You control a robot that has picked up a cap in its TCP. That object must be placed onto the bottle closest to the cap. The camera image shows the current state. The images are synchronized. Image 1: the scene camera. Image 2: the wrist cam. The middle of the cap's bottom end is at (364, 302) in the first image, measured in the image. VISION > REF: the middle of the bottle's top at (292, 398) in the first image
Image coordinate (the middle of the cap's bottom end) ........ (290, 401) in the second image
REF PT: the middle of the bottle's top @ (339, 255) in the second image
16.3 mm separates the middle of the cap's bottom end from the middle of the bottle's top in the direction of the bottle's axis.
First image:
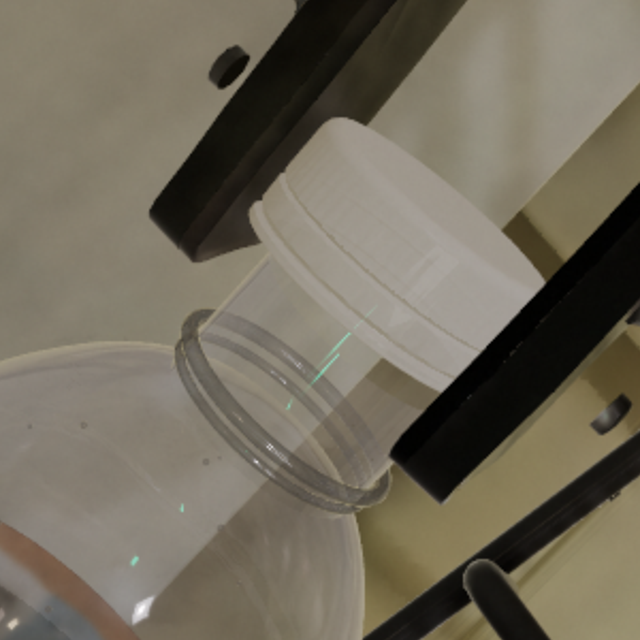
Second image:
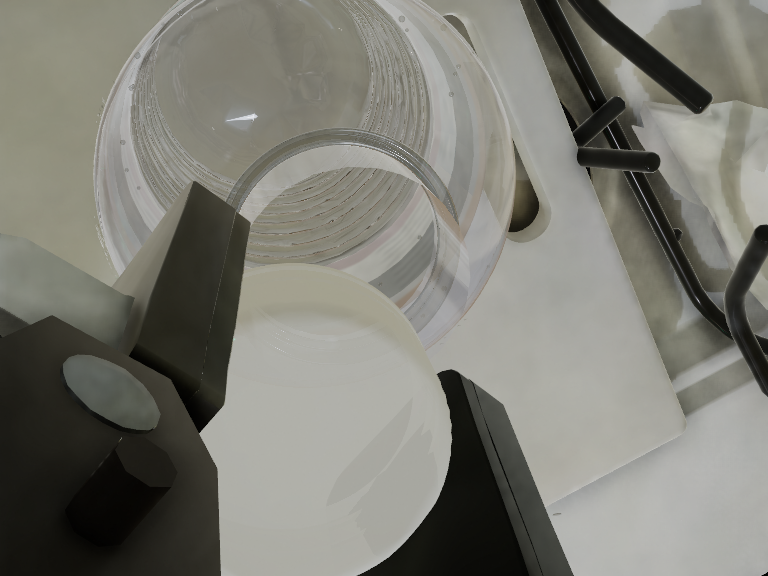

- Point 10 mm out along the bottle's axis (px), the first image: (354, 331)
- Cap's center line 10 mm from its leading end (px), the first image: (429, 224)
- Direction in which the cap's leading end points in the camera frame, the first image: [-0.63, 0.74, 0.25]
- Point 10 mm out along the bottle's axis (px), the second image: (351, 284)
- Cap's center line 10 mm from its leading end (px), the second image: (296, 445)
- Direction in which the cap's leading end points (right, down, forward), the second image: [-0.16, -0.27, 0.95]
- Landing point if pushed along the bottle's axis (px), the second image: (279, 339)
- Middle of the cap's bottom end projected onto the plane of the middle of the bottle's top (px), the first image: (257, 418)
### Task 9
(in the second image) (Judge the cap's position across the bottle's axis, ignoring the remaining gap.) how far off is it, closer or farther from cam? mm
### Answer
farther, 8.0 mm
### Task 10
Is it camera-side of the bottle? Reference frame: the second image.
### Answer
No.
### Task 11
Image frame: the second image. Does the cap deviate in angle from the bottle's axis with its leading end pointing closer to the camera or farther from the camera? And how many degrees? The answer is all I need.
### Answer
4 degrees farther
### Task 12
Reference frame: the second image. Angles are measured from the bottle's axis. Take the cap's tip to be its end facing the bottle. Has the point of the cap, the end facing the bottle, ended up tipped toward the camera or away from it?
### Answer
Away from it
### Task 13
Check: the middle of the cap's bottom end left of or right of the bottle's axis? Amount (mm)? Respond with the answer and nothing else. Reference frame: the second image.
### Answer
9.2 mm left
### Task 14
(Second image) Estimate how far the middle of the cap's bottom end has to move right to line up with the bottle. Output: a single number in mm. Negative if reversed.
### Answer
9.2
